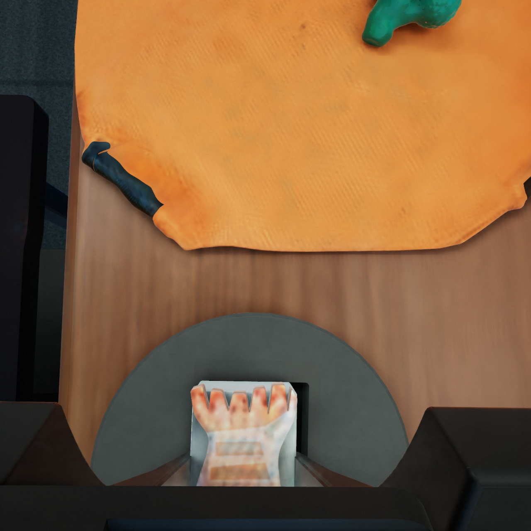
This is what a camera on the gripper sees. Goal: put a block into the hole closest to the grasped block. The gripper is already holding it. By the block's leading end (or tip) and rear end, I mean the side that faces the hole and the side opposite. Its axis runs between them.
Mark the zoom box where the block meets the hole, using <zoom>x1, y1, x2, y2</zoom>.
<zoom>30, 201, 360, 531</zoom>
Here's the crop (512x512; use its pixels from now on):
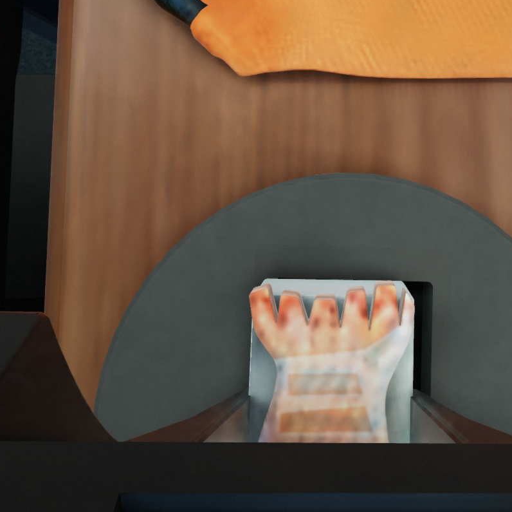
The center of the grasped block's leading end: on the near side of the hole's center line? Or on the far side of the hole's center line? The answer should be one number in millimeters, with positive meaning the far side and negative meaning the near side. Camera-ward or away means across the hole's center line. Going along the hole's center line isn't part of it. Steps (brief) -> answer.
Leading end at (330, 414), hole at (348, 426)
Gap along the axis ≈ 1.2 mm
Pushed straight in, it lands at (330, 413)
Its miss has a component of 14.2 px to the near side
Scale that way ≈ 4.12 px/mm
Offset = 14.2 / 4.12 = 3.4 mm
So: -3.4
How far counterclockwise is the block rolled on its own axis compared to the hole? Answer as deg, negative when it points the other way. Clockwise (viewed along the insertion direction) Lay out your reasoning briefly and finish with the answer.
Across its leading end, its midline runs from (257, 414) to (401, 415)
Matched to the hole, that would run from (257, 413) to (401, 416)
So it's rolled about 1° counterclockwise
So: 1
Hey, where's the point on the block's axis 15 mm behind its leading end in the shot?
(329, 440)
